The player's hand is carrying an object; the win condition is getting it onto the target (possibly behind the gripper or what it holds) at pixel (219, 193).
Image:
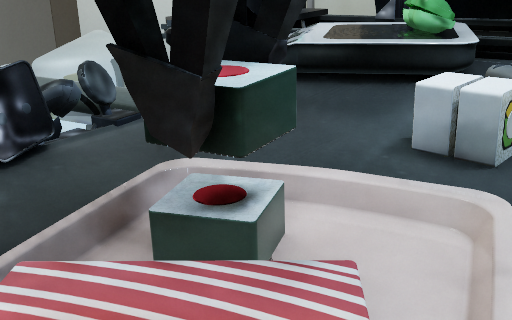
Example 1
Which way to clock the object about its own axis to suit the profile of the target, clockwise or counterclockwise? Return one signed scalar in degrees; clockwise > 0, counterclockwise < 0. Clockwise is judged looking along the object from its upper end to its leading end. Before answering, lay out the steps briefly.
Across its leading end, its midline runs from [178, 128] to [272, 142]
Matched to the target, that would run from [171, 131] to [277, 139]
So it's rolled about 12° clockwise
Answer: -12
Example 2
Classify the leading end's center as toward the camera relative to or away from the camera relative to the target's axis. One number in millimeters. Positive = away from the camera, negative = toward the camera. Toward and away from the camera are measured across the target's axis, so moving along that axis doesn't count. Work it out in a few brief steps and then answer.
Leading end at [223, 135], target at [219, 193]
Gap along the axis ≈ 21.3 mm
Pushed straight on, it lands at [226, 195]
Its miss has a component of 2.1 px toward the camera
Scale that way ≈ 1.11 px/mm
Offset = 2.1 / 1.11 = 1.9 mm
Answer: -1.9
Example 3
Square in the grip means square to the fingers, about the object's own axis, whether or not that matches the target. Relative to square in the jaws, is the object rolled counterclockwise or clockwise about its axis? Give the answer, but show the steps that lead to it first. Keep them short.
Across its leading end, its midline runs from [178, 128] to [272, 142]
Square in the fingers, that would run from [174, 130] to [275, 140]
So it's rolled about 7° clockwise
Answer: Clockwise
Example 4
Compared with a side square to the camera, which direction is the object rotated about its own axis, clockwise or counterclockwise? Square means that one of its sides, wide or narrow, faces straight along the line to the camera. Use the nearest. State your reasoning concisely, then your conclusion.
Across its leading end, its midline runs from [178, 128] to [272, 142]
Square to the camera, that would run from [166, 137] to [279, 132]
So it's rolled about 34° clockwise
Answer: Clockwise
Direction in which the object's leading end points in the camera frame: [0.03, 0.94, 0.33]
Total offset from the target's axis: 2.9 mm
